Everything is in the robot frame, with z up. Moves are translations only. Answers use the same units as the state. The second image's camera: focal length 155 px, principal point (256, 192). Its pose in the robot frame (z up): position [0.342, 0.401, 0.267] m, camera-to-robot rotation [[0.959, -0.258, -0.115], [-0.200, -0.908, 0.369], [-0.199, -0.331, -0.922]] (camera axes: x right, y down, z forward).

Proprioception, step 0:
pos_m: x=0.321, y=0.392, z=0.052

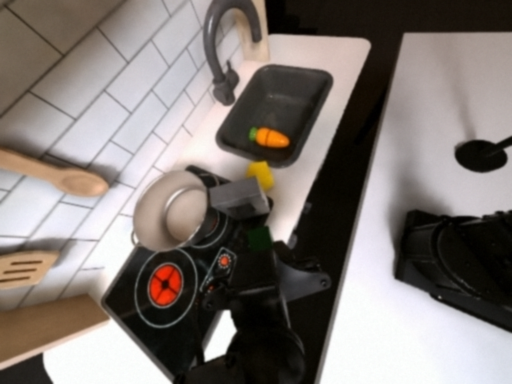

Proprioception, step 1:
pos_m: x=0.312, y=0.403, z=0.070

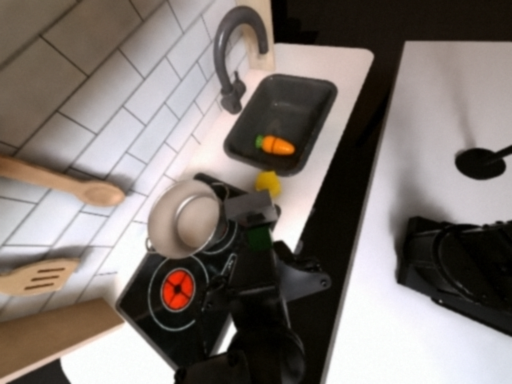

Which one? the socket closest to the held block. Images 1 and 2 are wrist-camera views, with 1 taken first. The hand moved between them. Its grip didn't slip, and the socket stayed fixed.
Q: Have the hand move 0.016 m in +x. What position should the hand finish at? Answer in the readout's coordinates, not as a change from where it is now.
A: x=0.328, y=0.403, z=0.070
